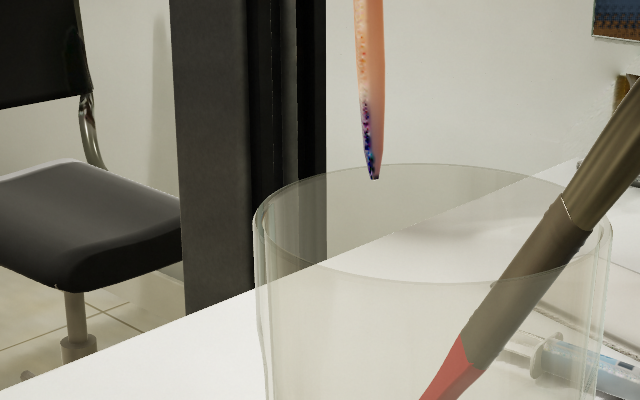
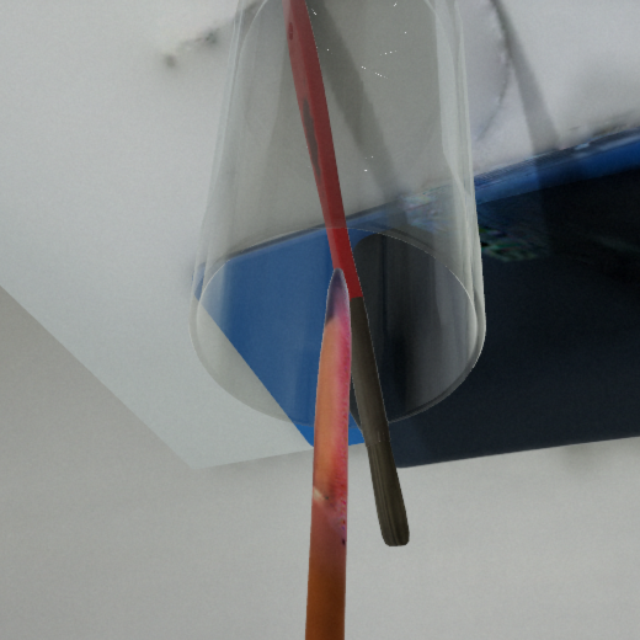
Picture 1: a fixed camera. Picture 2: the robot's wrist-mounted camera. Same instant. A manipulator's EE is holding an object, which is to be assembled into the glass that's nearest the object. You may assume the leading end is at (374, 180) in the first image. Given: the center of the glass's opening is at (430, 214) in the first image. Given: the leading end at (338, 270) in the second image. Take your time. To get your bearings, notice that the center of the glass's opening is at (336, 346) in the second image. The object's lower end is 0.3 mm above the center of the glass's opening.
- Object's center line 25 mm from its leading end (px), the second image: (335, 346)
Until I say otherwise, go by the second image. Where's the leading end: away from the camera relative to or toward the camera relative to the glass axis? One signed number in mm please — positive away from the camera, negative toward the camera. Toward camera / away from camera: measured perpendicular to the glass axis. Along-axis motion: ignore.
-27.7
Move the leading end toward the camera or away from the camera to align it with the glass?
Away
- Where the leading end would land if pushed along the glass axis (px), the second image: (338, 269)
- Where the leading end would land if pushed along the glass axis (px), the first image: (374, 181)
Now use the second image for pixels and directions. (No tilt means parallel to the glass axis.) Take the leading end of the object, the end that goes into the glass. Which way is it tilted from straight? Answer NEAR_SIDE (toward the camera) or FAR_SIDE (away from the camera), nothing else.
FAR_SIDE
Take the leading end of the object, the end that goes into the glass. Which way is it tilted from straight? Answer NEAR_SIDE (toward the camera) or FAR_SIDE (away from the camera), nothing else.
FAR_SIDE
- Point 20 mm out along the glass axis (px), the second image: (333, 406)
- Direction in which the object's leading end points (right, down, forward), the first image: [0.04, 0.97, 0.25]
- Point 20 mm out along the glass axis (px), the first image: (432, 132)
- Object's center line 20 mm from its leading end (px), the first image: (371, 103)
